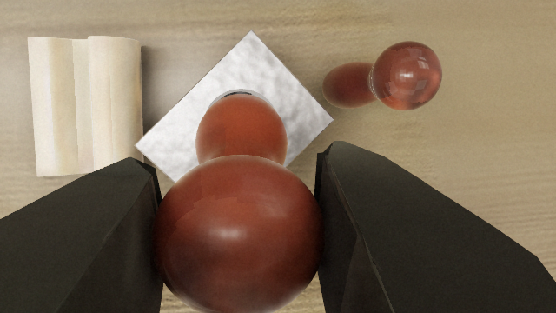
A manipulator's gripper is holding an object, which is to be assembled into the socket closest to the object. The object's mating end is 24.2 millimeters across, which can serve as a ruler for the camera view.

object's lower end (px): (242, 132)
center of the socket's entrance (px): (241, 127)
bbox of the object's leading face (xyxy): [200, 92, 282, 169]
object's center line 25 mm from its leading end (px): (241, 174)

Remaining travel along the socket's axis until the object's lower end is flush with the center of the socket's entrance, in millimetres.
Unclear when looking along the axis: probably 18 to 31 mm. A look from the side would settle it.
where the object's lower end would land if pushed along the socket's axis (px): (240, 127)

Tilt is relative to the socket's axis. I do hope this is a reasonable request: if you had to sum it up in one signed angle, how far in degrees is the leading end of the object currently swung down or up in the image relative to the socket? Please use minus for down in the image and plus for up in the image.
+17.0°

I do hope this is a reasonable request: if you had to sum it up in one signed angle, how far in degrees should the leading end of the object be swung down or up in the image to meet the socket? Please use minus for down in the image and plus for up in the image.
-17.0°

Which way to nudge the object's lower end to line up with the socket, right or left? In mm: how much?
0.3 mm right

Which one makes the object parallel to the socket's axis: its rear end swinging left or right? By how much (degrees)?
1.6 deg right

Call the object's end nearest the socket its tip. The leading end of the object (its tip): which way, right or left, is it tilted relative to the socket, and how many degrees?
Right, 1.6°
